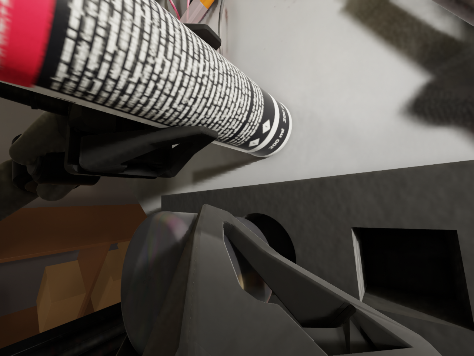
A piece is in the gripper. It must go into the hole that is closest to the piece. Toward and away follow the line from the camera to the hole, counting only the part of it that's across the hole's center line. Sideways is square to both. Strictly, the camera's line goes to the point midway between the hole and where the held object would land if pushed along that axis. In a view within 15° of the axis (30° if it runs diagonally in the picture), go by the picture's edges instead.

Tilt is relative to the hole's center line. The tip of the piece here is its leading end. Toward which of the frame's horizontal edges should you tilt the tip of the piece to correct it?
Toward the top edge
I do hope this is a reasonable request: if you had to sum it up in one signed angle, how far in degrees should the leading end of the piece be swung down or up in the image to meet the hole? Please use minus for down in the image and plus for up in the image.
+8°
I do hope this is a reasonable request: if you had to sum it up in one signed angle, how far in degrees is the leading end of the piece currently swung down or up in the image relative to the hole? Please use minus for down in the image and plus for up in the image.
-8°
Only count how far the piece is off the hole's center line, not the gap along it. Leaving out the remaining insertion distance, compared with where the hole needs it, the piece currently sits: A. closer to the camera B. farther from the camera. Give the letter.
A
